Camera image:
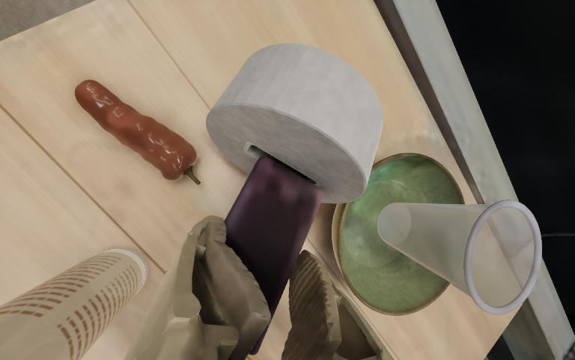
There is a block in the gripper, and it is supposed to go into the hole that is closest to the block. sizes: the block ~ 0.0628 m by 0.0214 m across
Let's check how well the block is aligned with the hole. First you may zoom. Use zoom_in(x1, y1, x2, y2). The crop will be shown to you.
zoom_in(180, 100, 400, 320)
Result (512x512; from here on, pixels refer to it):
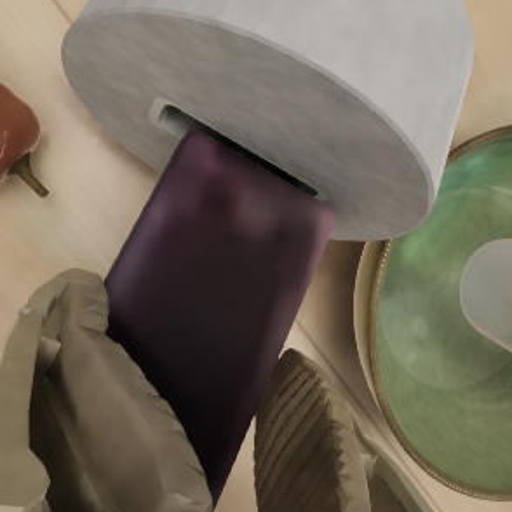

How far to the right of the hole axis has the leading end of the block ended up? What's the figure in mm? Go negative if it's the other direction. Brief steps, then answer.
Leading end at [261, 173], hole at [237, 157]
Gap along the axis ≈ 1.7 mm
Pushed straight in, it lands at [263, 169]
Its miss has a component of 28.6 px to the right
Scale that way ≈ 2.72 px/mm
Offset = 28.6 / 2.72 = 10.5 mm
Answer: 10.5

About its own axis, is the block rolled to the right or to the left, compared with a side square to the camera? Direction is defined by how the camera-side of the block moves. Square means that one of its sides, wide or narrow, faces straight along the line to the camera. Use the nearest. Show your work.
Across its leading end, its midline runs from [189, 131] to [327, 212]
Square to the camera, that would run from [187, 137] to [336, 209]
So it's rolled about 16° to the right
Answer: Right

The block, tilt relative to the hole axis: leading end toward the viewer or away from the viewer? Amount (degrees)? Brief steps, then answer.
If it were straight, the block would be seen about 68° from end-on
It's seen about 74° from end-on
Its tail end leans 74 - 68 = 6° away from the viewer, so its leading end points toward the viewer
Answer: Toward, 6°

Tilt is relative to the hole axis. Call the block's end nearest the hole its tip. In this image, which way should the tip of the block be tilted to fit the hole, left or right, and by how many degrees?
Left, 2 degrees
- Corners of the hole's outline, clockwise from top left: [166, 101], [322, 193], [293, 203], [154, 123]
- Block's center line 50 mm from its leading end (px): [200, 301]
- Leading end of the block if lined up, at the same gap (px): [235, 161]
